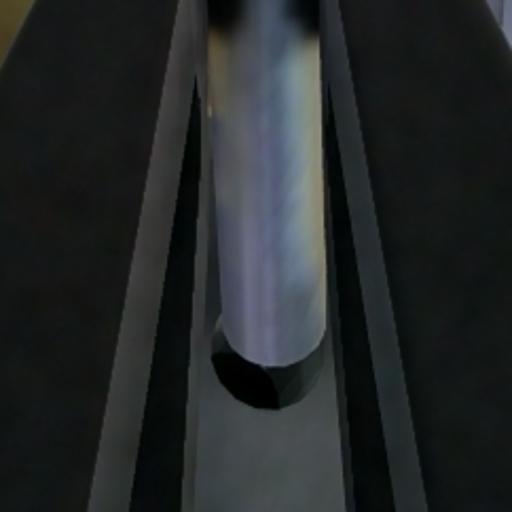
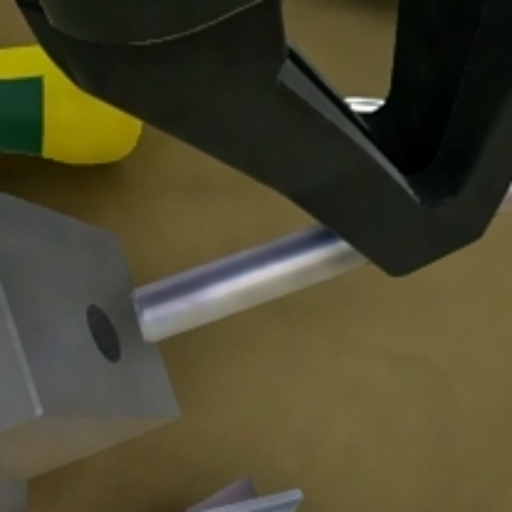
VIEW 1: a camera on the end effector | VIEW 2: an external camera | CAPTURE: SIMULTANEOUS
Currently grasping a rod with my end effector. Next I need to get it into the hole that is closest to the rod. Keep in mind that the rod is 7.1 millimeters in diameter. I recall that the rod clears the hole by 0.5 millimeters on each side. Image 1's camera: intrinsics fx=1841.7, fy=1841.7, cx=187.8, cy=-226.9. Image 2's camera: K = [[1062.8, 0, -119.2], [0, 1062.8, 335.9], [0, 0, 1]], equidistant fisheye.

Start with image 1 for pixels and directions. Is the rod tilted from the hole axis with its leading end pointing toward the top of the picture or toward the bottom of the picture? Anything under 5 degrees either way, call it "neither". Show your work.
Leading end at x=274, y=329
30 mm back along its center line: x=265, y=22
If it were straight, that would be at x=365, y=200
The difference has a component of 190.2 px toward the top of the picture
At about 16.67 px/mm, that's 190.2 / 16.67 = 11.4 mm
Its rear end leans asin(11.4 / 30) = 22° that way, so its leading end points toward the bottom of the picture
Answer: down

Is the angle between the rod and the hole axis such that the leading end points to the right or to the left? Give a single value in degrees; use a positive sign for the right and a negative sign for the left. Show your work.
Leading end at x=274, y=329
30 mm back along its center line: x=265, y=22
If it were straight, that would be at x=365, y=200
The difference has a component of 84.0 px to the left
At about 17.17 px/mm, that's 84.0 / 17.17 = 4.9 mm
Its rear end leans asin(4.9 / 30) = 9° that way, so its leading end points to the right
Answer: 9

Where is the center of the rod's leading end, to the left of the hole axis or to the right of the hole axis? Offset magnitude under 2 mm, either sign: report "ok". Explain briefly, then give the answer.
Leading end at x=274, y=329, hole at x=267, y=350
Gap along the axis ≈ 4.7 mm
Pushed straight in, it lands at x=263, y=345
Its miss has a component of 4.1 px to the left
Scale that way ≈ 13.81 px/mm
Offset = 4.1 / 13.81 = 0.3 mm
Answer: ok
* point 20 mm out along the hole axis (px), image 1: x=320, y=276
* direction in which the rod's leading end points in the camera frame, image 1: [0.05, 0.79, 0.61]
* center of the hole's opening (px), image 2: x=104, y=333
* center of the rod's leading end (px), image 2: x=136, y=318
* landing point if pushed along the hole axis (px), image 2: x=104, y=332

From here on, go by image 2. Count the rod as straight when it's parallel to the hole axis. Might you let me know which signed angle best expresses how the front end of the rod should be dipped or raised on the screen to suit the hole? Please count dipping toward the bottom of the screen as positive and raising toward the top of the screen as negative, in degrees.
+5°
